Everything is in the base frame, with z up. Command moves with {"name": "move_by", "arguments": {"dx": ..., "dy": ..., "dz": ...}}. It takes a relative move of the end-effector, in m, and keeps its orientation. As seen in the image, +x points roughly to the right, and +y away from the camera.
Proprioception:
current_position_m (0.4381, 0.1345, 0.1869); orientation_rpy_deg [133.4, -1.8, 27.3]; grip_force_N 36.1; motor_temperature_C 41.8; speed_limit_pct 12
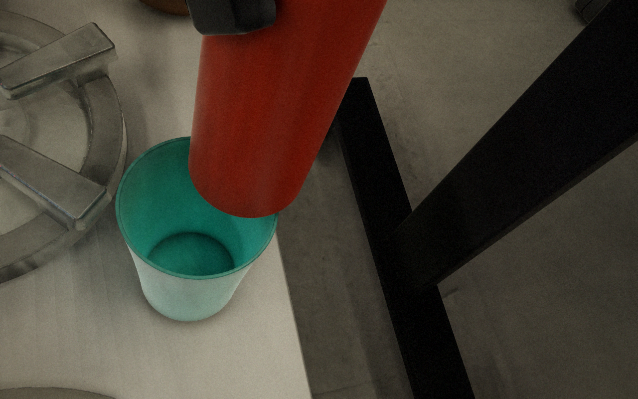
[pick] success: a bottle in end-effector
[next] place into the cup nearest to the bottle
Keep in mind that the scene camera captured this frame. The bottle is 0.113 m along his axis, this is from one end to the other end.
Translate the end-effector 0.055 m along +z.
{"name": "move_by", "arguments": {"dx": 0.0000, "dy": 0.0000, "dz": 0.0550}}
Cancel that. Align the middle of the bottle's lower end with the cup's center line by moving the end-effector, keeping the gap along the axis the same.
{"name": "move_by", "arguments": {"dx": -0.0135, "dy": -0.0101, "dz": 0.0000}}
